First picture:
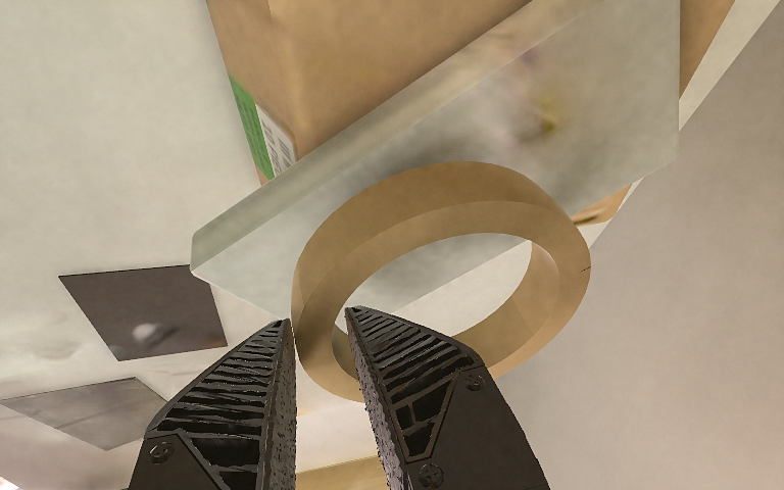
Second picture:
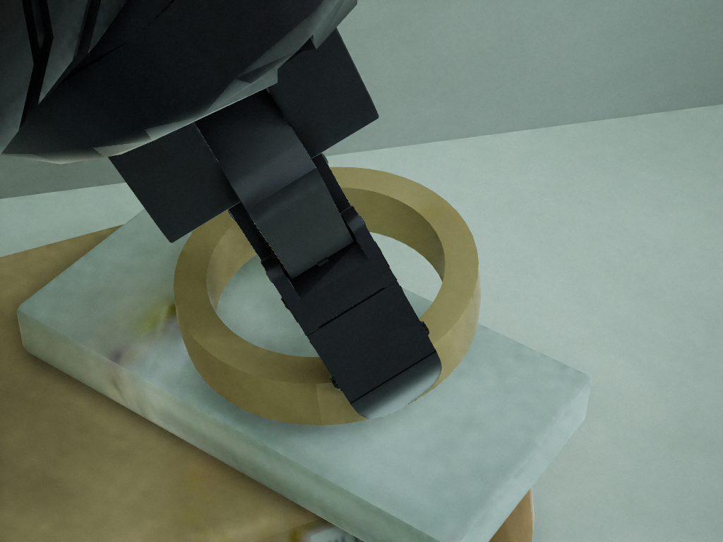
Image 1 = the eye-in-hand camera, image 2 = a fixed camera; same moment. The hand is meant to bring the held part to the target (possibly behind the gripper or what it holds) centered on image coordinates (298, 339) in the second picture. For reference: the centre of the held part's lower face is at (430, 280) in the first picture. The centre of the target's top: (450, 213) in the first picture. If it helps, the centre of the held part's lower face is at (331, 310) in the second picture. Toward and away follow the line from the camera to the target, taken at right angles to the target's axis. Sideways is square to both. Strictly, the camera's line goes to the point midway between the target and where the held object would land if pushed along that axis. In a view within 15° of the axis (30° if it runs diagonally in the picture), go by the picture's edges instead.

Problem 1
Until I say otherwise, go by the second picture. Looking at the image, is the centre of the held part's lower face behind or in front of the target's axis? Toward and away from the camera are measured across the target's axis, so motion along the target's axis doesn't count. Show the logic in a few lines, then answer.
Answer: The second picture: leading end at (331, 310), target at (298, 339)
The first picture: leading end at (430, 280), target at (450, 213)
Let g be the gap along the axis, d the offset away from the second picture's camera, and s the offset to the right in the second picture
s ≈ 10.8 mm
In the second picture it looks 9.4 mm out along the axis: 0.72 g + 0.7 d - 0.01 s = 9.4
In the first picture it looks -16.5 mm across the axis (right is positive): 0.67 d - 0.74 s = -16.5
Solving: g = 25.6 mm, d = -12.7 mm
Final answer: In front

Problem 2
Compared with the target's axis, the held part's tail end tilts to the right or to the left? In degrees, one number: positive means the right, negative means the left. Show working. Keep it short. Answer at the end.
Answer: Leading end at (331, 310)
10 mm back along its center line: (328, 289)
If it were straight, that would be at (331, 287)
The difference has a component of 3.0 px to the left
At about 3.12 px/mm, that's 3.0 / 3.12 = 1.0 mm
Its tail end leans asin(1.0 / 10) = 6° that way, so its leading end points to the right
Final answer: -6

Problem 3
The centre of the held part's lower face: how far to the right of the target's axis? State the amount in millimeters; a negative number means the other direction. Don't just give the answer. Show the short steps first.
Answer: Leading end at (331, 310), target at (298, 339)
Gap along the axis ≈ 25.6 mm
Pushed straight on, it lands at (330, 366)
Its miss has a component of 31.8 px to the right
Scale that way ≈ 2.95 px/mm
Offset = 31.8 / 2.95 = 10.8 mm
Final answer: 10.8

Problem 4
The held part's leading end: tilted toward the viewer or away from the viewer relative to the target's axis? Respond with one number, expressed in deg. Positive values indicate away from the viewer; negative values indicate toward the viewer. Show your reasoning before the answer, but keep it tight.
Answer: If it were straight, the held part would be seen about 47° from end-on
It's seen about 44° from end-on
Its tail end leans 47 - 44 = 3° toward the viewer, so its leading end points away from the viewer
Final answer: 3
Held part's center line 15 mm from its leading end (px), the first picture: (444, 312)
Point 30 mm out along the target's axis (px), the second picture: (298, 274)
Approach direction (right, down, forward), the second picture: [-0.02, 0.75, 0.66]
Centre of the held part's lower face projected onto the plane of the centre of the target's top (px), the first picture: (410, 229)

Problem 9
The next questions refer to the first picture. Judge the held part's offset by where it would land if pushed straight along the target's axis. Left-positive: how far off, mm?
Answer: 16.6 mm

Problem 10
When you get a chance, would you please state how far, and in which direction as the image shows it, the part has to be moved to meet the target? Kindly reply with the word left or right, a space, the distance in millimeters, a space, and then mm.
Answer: right 16.6 mm
